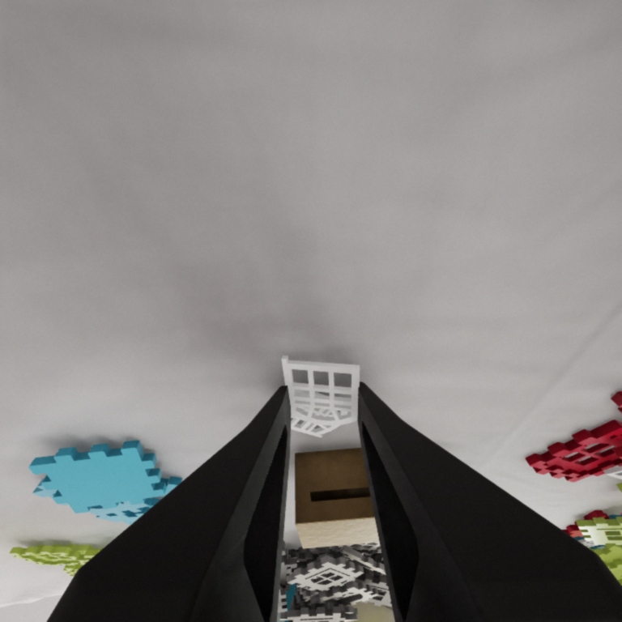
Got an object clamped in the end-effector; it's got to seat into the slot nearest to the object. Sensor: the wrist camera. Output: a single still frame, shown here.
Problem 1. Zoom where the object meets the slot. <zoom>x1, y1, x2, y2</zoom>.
<zoom>240, 340, 470, 570</zoom>
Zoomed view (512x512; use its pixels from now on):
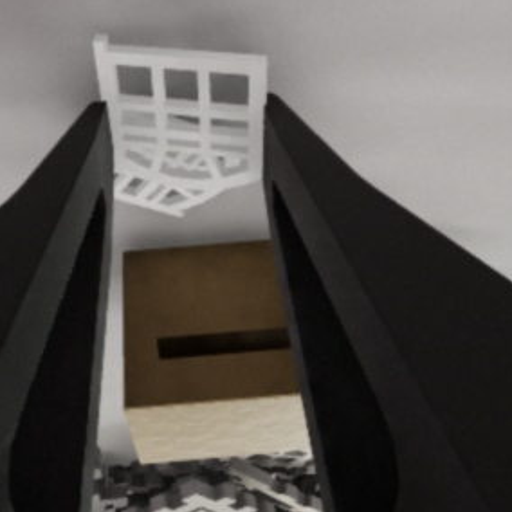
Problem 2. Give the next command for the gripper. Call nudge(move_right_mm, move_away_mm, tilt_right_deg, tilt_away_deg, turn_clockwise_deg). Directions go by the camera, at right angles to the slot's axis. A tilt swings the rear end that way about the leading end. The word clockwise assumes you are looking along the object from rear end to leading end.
nudge(7.6, -13.1, 1, -9, -13)
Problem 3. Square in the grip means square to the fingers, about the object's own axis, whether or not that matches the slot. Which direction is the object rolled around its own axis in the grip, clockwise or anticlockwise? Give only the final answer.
Clockwise
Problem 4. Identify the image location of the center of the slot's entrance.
(228, 342)
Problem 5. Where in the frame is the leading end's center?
(187, 185)
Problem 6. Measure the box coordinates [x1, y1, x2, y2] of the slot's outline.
[156, 326, 302, 359]
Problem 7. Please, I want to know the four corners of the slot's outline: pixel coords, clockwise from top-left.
(156, 338), (297, 326), (302, 347), (157, 359)
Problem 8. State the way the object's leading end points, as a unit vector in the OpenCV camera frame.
[0.07, 0.88, 0.47]
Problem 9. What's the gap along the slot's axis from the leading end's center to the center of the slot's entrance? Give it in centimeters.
4.03 cm
